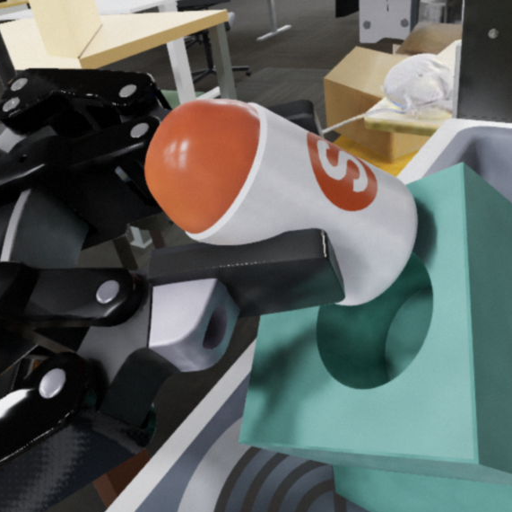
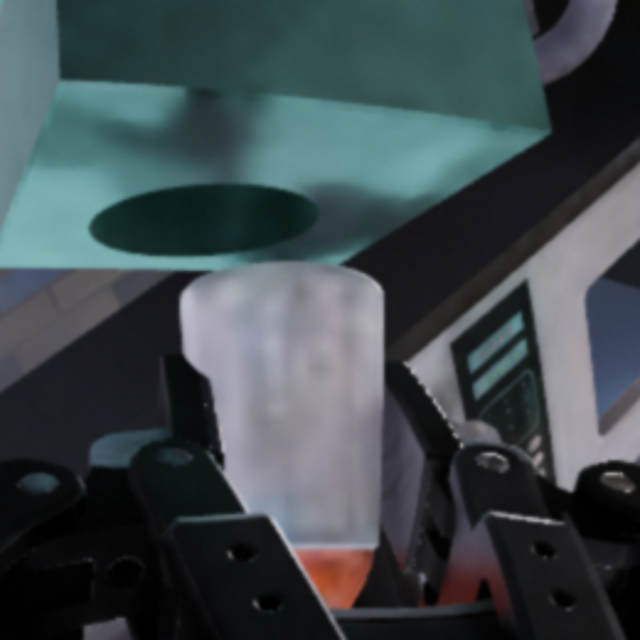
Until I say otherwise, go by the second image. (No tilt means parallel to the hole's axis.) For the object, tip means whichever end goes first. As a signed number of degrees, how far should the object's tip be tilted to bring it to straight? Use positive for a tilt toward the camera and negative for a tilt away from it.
+2.2°
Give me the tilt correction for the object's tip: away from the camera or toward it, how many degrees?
Toward the camera, 2.2°
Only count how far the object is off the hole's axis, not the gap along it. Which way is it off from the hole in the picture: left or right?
Right
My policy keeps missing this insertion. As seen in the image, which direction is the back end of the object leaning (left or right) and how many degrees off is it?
Left, 3.0 degrees
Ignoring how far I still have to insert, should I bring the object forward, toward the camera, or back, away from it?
I should bring it forward.
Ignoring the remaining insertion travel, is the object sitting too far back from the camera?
Yes.
